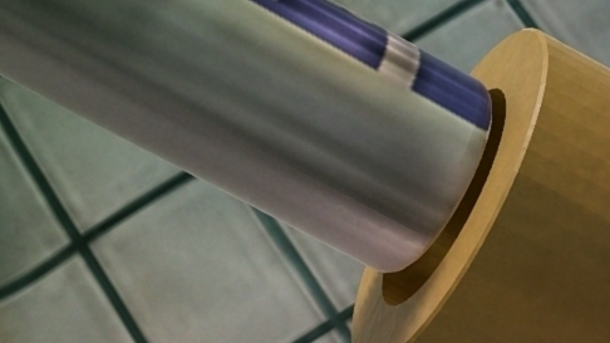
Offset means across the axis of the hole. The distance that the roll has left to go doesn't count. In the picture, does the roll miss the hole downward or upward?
It misses upward in the picture.
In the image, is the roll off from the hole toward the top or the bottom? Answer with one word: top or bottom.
top
